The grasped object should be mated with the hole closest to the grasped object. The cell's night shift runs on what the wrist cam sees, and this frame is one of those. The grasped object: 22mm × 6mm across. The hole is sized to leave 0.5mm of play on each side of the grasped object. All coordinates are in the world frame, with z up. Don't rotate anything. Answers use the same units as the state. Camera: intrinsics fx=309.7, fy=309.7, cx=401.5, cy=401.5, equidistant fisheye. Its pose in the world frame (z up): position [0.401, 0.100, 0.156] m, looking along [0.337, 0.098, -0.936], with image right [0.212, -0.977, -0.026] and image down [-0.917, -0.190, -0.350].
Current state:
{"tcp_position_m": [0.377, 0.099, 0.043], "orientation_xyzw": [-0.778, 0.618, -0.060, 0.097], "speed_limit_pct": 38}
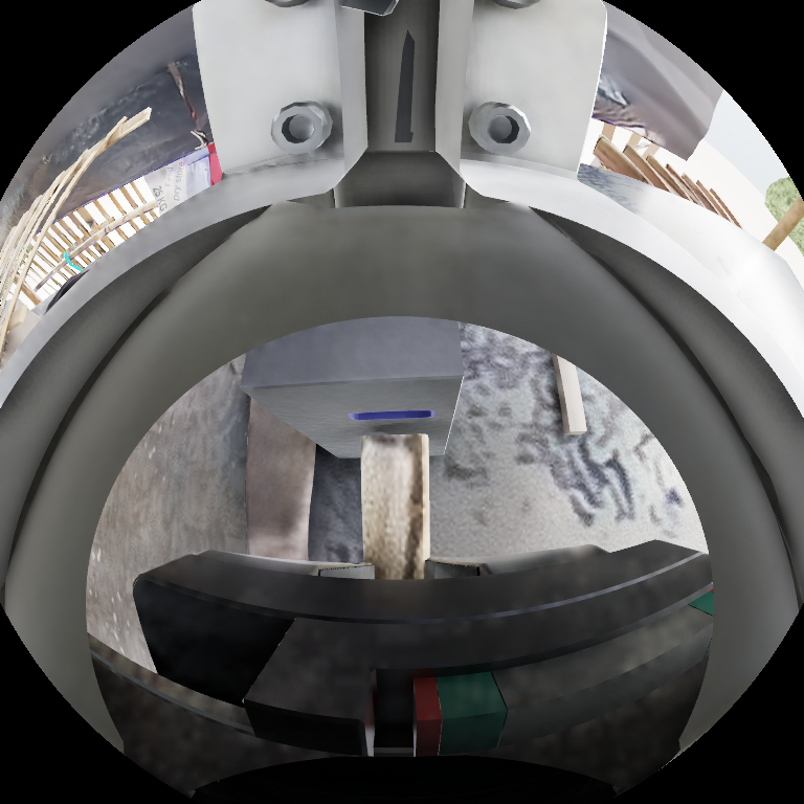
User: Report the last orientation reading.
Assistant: [-0.778, 0.618, -0.060, 0.097]
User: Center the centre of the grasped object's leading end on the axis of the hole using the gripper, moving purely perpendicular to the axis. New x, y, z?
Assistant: [0.377, 0.099, 0.051]
